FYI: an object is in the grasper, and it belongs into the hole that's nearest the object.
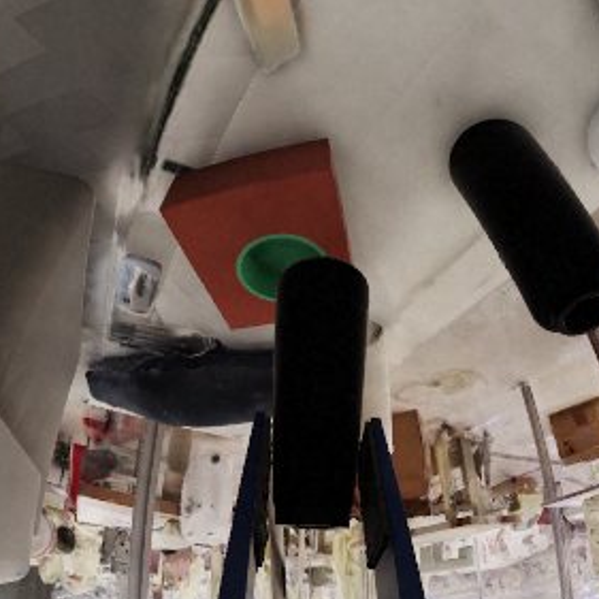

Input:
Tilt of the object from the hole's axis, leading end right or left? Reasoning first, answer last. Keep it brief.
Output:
Leading end at (323, 284)
50 mm back along its center line: (318, 374)
If it were straight, that would be at (326, 370)
The difference has a component of 7.1 px left
At about 2.35 px/mm, that's 7.1 / 2.35 = 3.0 mm
Its rear end leans asin(3.0 / 50) = 3° that way, so its leading end points right
Answer: Right
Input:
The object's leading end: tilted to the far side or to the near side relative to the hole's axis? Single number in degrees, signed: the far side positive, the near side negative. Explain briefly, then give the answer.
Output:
Leading end at (323, 284)
50 mm back along its center line: (318, 374)
If it were straight, that would be at (326, 370)
The difference has a component of 5.1 px to the far side
At about 1.23 px/mm, that's 5.1 / 1.23 = 4.1 mm
Its rear end leans asin(4.1 / 50) = 5° that way, so its leading end points to the near side
Answer: -5
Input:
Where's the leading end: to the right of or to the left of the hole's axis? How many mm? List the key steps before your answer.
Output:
Leading end at (323, 284), hole at (283, 271)
Gap along the axis ≈ 20.9 mm
Pushed straight in, it lands at (321, 257)
Its miss has a component of 38.2 px right
Scale that way ≈ 1.84 px/mm
Offset = 38.2 / 1.84 = 20.8 mm
Answer: 20.8 mm right
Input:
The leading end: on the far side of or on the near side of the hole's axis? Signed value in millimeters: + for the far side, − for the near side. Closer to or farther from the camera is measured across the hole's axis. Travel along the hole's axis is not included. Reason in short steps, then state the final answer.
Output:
Leading end at (323, 284), hole at (283, 271)
Gap along the axis ≈ 20.9 mm
Pushed straight in, it lands at (321, 257)
Its miss has a component of 14.0 px to the near side
Scale that way ≈ 1.34 px/mm
Offset = 14.0 / 1.34 = 10.4 mm
Answer: -10.4
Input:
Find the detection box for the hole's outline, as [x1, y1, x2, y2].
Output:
[241, 237, 326, 299]
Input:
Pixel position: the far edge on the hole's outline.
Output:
(284, 299)
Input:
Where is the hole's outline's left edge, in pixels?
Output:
(241, 271)
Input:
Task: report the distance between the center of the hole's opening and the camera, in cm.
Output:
21.5 cm
